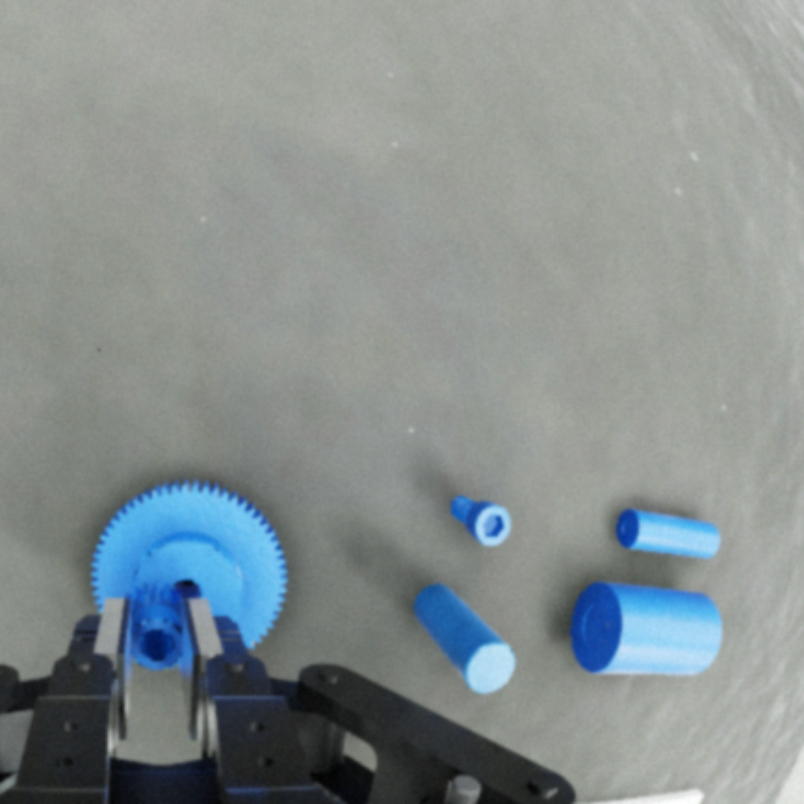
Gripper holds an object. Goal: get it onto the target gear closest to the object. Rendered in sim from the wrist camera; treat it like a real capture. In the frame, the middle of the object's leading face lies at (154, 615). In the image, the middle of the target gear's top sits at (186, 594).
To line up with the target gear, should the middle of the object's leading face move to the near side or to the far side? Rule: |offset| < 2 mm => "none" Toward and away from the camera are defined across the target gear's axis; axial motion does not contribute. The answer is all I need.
near side

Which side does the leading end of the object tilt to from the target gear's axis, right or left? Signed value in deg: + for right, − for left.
-7

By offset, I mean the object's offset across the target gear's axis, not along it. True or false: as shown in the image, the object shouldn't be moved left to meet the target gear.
True

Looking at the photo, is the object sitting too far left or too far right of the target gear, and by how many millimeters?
Too far left, 7.7 mm
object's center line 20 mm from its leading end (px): (156, 645)
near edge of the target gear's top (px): (198, 541)
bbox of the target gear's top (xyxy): [131, 540, 241, 644]
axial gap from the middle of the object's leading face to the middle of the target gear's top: 2.6 mm
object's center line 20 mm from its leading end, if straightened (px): (147, 644)
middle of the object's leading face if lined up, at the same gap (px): (186, 597)
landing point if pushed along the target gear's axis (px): (155, 612)
